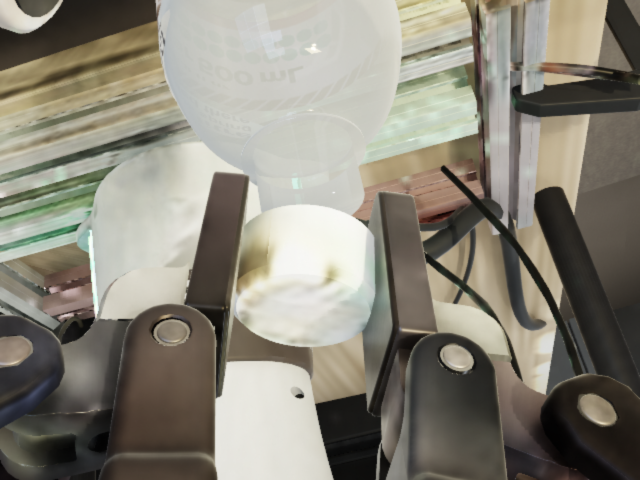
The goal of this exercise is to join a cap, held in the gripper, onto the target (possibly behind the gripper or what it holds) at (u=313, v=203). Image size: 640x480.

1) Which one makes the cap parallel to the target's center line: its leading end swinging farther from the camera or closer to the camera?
Closer

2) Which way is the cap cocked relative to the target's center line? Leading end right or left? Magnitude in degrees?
11.0 degrees right

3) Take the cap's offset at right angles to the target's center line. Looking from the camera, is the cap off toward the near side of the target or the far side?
Near side

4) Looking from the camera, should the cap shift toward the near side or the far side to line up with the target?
Far side

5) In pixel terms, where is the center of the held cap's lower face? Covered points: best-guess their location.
(307, 251)

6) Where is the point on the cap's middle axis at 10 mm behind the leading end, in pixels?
(304, 294)

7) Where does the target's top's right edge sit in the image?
(365, 193)

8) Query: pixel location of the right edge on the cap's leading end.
(377, 248)

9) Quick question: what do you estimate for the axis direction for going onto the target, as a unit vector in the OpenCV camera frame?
[-0.17, -0.86, 0.49]

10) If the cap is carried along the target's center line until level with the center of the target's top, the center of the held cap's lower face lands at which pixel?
(291, 165)

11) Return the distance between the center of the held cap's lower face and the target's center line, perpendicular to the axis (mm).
16.3
